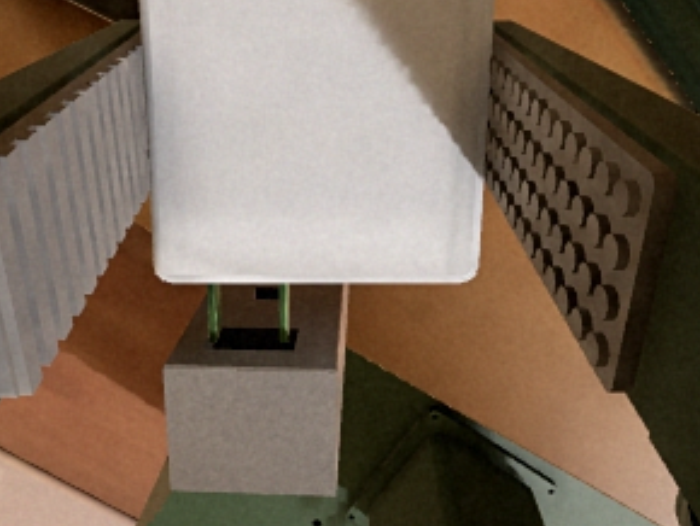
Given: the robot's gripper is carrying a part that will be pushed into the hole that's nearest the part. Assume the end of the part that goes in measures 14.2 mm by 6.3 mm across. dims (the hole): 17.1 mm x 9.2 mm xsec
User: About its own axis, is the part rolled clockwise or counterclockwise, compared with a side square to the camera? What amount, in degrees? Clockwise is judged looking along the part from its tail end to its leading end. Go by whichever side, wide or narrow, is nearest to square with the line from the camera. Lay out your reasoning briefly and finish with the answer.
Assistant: Across its leading end, its midline runs from (211, 335) to (288, 335)
Square to the camera, that would run from (211, 337) to (288, 333)
So it's rolled about 6° clockwise
Answer: 6° clockwise
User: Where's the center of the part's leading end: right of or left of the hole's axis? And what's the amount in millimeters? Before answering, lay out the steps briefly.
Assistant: Leading end at (249, 335), hole at (251, 338)
Gap along the axis ≈ 1.9 mm
Pushed straight in, it lands at (250, 344)
Its miss has a component of 1.6 px left
Scale that way ≈ 5.38 px/mm
Offset = 1.6 / 5.38 = 0.3 mm
Answer: 0.3 mm left
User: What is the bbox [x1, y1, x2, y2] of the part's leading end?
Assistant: [208, 328, 289, 343]
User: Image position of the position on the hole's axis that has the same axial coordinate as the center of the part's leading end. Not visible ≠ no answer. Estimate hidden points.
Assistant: (251, 329)
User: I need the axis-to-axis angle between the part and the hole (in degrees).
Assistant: 1
